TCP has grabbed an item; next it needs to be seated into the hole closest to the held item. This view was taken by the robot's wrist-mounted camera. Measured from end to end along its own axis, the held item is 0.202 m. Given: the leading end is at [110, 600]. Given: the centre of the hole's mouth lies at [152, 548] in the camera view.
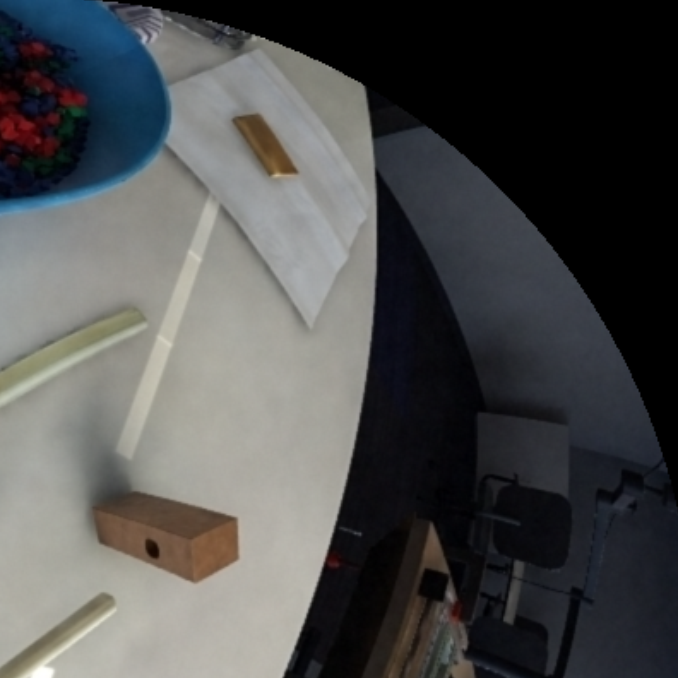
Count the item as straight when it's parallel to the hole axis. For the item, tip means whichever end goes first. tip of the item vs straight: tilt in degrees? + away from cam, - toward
+4°

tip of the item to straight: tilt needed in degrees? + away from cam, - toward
-4°

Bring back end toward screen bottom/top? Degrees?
Toward screen top, 8°

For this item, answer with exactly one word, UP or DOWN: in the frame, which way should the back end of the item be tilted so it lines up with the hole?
UP

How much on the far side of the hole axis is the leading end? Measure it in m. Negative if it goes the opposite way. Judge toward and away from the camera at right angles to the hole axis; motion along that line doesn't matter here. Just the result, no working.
-0.0065

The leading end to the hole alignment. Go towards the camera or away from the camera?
Away
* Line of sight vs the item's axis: 60°
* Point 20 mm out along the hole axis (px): [106, 570]
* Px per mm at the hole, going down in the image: 2.9
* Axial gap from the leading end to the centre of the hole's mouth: 0.0272 m
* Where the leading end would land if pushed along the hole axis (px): [173, 567]
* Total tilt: 9°
